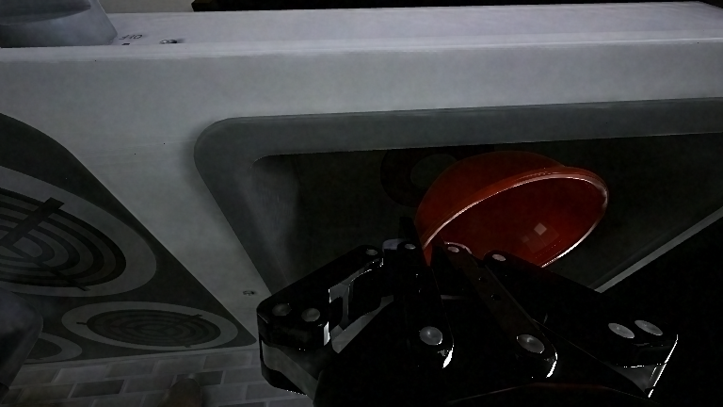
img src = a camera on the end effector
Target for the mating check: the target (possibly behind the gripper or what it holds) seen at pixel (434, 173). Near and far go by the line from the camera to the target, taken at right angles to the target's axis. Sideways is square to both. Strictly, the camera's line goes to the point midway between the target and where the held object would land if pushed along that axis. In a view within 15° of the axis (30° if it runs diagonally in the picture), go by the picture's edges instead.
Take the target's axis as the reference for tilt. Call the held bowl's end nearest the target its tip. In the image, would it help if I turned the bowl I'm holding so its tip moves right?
Yes
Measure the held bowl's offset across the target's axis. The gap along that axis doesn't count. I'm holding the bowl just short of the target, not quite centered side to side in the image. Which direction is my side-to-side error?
Rightward.
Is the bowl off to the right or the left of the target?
It's off to the right.
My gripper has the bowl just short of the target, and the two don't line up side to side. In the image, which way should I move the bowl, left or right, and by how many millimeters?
Left, 16.9 mm
